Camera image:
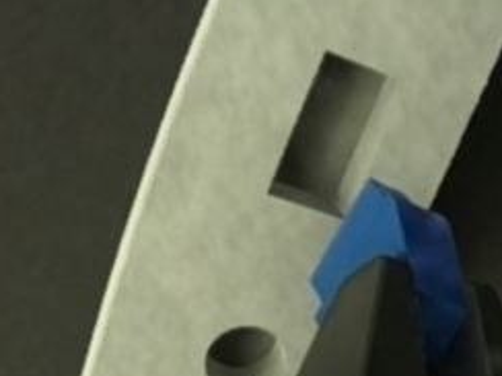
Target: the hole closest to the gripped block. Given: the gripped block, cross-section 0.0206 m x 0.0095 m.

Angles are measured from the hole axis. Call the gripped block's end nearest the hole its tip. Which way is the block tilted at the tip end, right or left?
Left
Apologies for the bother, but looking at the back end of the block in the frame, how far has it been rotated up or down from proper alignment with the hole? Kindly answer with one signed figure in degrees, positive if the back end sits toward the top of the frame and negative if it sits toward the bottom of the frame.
-7.1°
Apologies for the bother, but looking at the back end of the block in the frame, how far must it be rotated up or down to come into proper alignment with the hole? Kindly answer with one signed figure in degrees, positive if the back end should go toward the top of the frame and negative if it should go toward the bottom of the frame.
+7.1°
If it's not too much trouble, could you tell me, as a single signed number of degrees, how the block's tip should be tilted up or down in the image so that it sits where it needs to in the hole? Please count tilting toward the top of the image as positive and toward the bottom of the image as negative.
-7.1°
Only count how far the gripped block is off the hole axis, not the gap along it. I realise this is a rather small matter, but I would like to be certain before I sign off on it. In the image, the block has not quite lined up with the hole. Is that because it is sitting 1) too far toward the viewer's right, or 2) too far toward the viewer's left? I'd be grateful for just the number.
2
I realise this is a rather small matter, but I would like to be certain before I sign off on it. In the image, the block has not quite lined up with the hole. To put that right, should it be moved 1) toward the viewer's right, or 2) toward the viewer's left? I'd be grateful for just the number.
1
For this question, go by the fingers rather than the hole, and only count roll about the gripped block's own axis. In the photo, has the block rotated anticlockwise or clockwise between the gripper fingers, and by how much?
It has rotated 5.2° clockwise between the fingers.
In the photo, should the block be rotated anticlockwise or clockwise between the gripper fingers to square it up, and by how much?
It should be rotated 5.2° anticlockwise between the fingers.
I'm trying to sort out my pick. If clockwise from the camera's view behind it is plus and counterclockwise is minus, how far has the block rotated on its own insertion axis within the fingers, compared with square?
5.2°
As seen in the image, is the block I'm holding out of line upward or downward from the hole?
downward
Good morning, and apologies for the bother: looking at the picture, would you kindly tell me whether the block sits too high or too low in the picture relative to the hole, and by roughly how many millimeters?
Too low, by 9.3 mm
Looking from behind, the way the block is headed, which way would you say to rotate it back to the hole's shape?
Counterclockwise.
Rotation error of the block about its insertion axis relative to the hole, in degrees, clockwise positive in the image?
+6.0
